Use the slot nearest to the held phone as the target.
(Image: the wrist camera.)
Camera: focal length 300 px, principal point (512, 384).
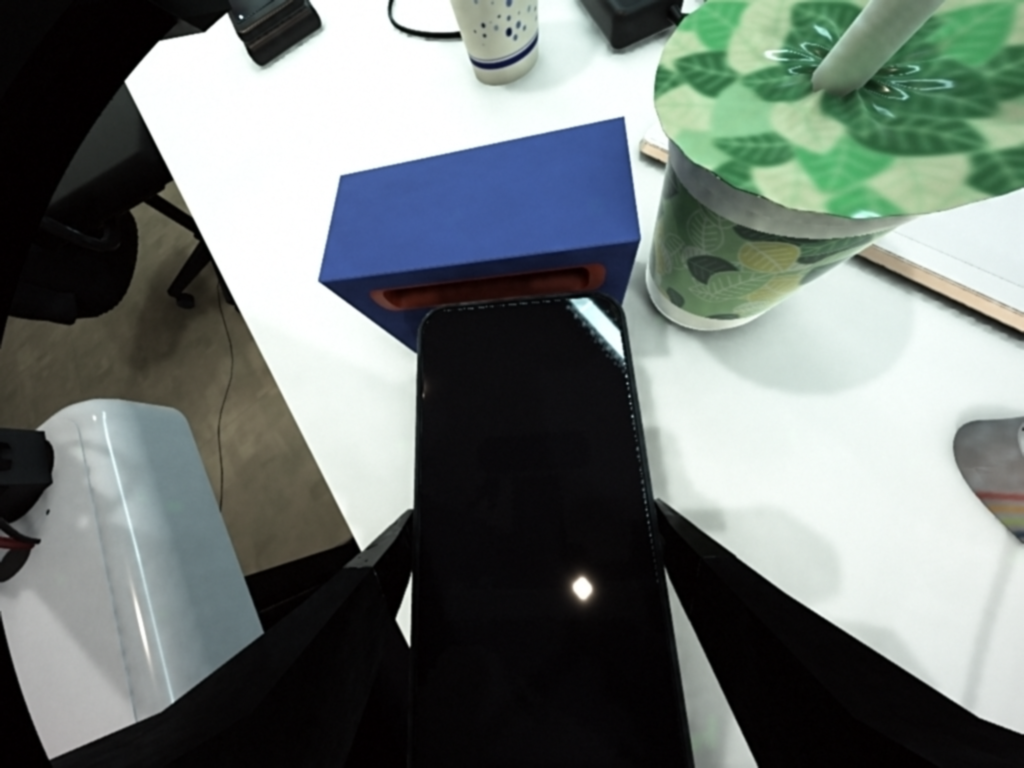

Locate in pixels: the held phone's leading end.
(517, 301)
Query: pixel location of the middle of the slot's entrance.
(481, 290)
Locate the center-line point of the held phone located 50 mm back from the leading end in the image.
(525, 426)
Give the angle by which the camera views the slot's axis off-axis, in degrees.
57 degrees
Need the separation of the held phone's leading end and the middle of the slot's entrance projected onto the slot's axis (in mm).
3.7 mm
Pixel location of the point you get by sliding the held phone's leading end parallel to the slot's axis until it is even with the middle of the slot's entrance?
(517, 293)
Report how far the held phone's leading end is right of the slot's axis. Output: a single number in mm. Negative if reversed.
14.4
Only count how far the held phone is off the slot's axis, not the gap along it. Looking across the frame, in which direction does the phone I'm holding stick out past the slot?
To the right.
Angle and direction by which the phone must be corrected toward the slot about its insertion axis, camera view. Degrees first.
6° counterclockwise
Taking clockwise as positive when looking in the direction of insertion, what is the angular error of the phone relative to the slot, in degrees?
6°
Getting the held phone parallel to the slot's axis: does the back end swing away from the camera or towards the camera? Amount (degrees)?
towards, 2 degrees
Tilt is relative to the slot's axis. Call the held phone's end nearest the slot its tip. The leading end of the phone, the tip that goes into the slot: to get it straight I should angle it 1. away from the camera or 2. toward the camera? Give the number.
1
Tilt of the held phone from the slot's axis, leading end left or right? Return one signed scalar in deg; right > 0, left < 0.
-3
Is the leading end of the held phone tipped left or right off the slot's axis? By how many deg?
left, 3 degrees
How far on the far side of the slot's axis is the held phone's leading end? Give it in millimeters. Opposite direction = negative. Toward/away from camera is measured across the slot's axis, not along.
1.4
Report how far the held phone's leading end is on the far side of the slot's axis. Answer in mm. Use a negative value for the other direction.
1.4
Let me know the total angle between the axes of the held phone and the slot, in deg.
4 degrees
